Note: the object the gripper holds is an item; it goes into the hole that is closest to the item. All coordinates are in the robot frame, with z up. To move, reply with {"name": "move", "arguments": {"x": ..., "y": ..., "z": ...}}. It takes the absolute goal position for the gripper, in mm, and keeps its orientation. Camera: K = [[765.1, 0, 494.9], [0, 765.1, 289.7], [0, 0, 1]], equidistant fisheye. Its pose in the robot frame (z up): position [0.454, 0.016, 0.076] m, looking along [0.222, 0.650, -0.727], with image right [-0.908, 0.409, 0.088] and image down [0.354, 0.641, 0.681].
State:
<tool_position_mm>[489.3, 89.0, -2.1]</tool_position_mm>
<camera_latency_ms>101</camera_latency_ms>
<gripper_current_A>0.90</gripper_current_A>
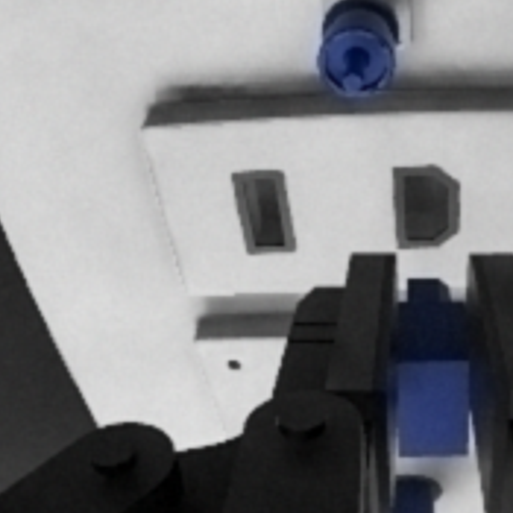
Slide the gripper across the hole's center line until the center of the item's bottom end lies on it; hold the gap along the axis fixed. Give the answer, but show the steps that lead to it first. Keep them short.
Now at [489.3, 89.0, -2.1]
Move by [1.1, 3.6, 0.0]
x: 489.3 + 1.1 = 490.4
y: 89.0 + 3.6 = 92.6
z: -2.1 + 0.0 = -2.1
=> {"name": "move", "arguments": {"x": 490.4, "y": 92.6, "z": -2.1}}
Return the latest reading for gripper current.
0.90 A
